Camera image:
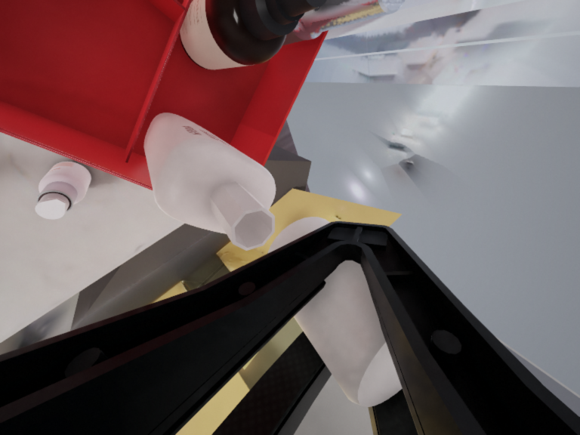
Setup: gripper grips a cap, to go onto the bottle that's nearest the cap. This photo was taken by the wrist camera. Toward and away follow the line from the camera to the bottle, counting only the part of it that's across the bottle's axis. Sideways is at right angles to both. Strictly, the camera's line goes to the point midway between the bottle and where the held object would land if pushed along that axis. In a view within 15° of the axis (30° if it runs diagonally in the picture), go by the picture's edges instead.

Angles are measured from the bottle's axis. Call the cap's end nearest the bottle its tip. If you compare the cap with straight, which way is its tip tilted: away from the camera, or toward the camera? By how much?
Away from the camera, 7 degrees
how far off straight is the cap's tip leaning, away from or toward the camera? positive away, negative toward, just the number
+7°
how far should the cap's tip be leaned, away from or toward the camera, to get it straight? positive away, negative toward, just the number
-7°
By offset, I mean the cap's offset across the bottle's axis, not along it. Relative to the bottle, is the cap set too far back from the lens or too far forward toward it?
Too far forward toward the lens, 4 mm.
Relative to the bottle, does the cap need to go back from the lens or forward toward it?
Back from the lens, 4 mm.
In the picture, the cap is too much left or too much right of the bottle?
Too much right
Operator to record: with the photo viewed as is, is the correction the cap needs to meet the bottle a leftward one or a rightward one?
Leftward
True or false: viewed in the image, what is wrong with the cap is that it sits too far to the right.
True
